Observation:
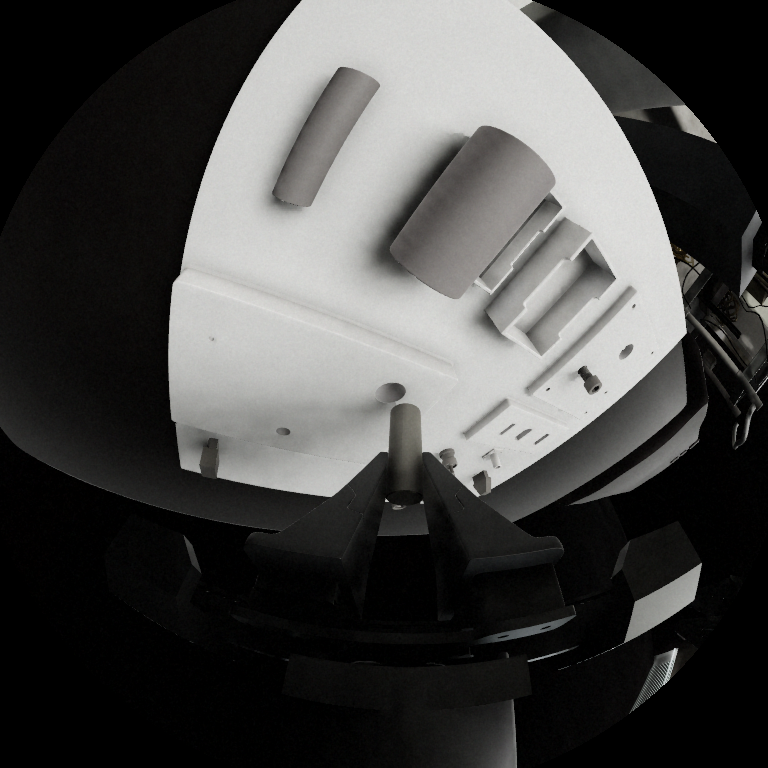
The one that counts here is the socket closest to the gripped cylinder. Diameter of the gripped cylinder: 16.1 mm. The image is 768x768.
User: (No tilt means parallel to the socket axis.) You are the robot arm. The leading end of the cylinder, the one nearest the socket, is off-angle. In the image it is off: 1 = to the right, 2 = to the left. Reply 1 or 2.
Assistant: 1

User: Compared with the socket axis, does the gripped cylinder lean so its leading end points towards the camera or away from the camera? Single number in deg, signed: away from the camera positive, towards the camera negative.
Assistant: 6.5

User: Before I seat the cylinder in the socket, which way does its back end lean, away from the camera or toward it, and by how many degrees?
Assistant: Toward the camera, by 6.5 degrees.

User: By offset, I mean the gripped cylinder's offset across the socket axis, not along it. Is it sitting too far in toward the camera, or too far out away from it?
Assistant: Too far out away from it

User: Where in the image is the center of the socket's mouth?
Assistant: x=390, y=393

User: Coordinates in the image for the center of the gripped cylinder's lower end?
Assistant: x=405, y=412

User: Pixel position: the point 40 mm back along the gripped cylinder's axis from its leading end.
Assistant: x=404, y=480

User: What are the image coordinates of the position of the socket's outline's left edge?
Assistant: x=375, y=396

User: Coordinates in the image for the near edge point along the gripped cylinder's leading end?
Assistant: x=403, y=402

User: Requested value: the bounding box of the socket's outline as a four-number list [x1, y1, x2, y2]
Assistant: [375, 382, 405, 402]

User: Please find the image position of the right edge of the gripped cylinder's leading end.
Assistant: x=420, y=411

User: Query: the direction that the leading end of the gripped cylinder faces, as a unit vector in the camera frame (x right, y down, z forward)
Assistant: [0.05, -0.68, 0.73]

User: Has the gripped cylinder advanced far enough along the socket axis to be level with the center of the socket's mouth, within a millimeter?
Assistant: no

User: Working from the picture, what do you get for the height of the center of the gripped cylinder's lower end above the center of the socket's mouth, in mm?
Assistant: 12 mm

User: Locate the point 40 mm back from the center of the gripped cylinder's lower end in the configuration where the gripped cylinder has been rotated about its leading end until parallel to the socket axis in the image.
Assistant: x=420, y=482

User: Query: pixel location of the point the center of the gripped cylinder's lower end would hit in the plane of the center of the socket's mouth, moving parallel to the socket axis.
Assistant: x=401, y=395
